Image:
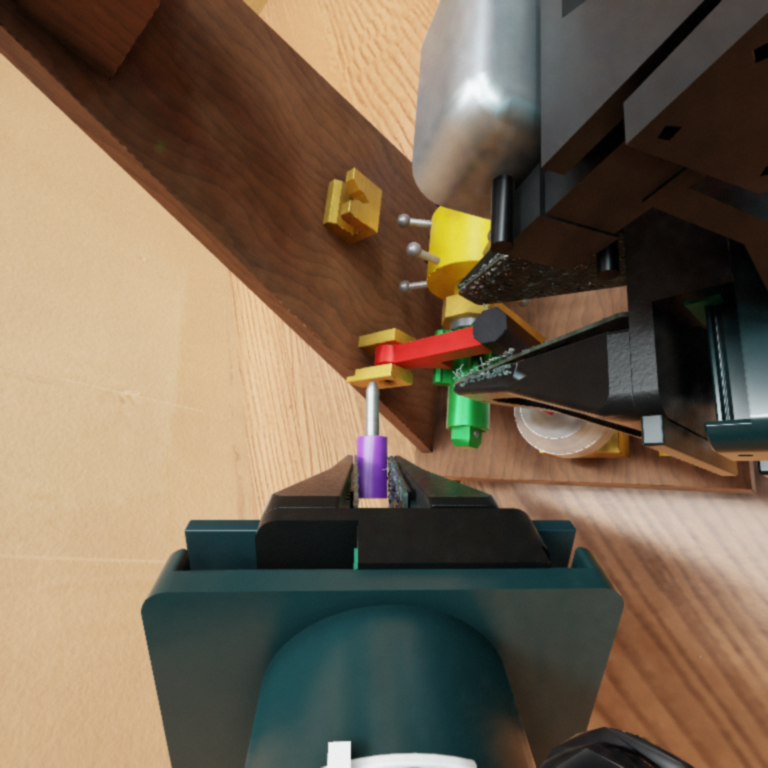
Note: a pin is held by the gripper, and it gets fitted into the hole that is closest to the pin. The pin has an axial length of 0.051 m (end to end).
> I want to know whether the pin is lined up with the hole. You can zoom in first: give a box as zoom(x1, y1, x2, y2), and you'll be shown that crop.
zoom(340, 340, 440, 440)
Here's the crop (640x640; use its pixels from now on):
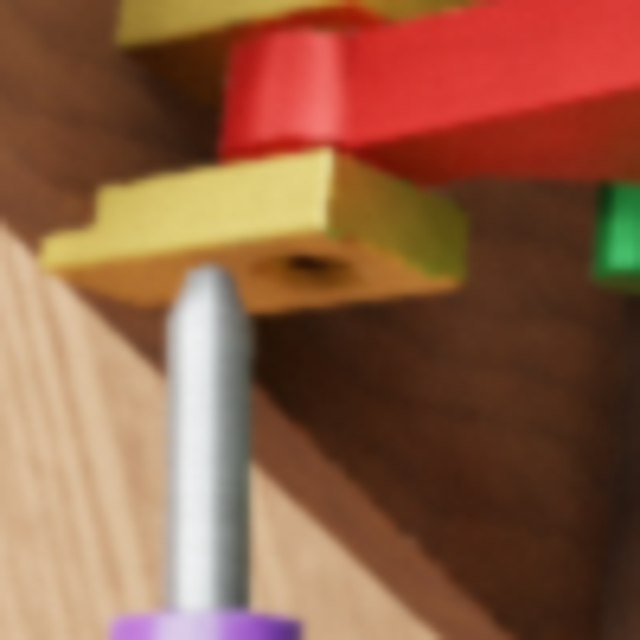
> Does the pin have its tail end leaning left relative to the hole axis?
No
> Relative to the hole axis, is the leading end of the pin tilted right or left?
Left
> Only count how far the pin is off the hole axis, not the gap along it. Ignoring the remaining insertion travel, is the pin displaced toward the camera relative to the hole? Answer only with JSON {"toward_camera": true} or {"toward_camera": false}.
{"toward_camera": true}
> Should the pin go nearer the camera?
No
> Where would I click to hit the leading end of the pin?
(210, 268)
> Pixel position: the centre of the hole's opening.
(310, 271)
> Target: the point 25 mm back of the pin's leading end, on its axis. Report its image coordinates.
(206, 623)
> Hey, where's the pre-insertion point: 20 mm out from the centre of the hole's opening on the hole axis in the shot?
(284, 545)
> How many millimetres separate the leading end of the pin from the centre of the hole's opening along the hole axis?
1.4 mm
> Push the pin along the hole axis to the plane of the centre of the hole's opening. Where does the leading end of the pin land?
(212, 249)
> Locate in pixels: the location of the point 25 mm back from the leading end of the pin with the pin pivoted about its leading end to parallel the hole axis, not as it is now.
(174, 620)
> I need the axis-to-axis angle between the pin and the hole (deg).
5.0 deg
